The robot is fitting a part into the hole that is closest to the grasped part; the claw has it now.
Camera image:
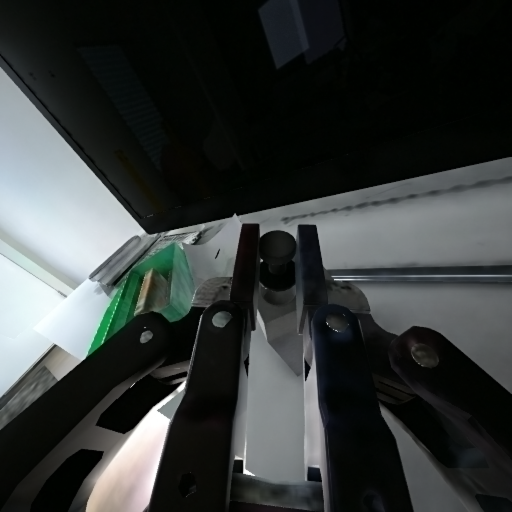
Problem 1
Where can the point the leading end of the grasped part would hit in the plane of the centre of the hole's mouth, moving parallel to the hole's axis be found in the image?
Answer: (279,305)

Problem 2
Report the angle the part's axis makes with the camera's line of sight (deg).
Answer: 37

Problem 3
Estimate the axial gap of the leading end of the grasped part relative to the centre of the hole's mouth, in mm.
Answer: 29

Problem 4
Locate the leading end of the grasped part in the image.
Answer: (277,274)

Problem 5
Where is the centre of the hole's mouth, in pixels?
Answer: (278,289)

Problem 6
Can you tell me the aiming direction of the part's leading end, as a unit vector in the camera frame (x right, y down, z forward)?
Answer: [0.09, 0.66, 0.74]

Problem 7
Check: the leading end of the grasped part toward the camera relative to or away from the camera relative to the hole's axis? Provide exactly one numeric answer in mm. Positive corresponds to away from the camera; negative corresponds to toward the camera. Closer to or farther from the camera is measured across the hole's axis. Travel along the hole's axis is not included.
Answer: -10

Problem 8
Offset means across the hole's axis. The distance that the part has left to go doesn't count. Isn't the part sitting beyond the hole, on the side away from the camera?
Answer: No

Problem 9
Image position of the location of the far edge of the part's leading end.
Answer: (276,259)
